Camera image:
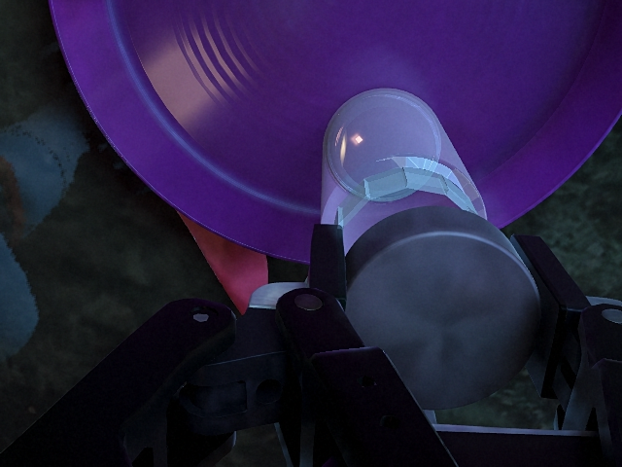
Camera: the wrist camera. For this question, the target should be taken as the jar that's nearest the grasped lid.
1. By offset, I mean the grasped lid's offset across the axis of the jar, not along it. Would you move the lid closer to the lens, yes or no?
Yes
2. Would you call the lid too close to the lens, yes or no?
No
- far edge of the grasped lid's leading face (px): (448, 370)
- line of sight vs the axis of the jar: 26°
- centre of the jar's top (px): (409, 256)
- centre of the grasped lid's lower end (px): (428, 293)
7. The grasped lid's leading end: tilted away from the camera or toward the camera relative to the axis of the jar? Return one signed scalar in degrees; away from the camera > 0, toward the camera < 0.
1
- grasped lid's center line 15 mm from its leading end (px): (439, 327)
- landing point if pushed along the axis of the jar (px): (424, 276)
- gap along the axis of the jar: 8.5 mm
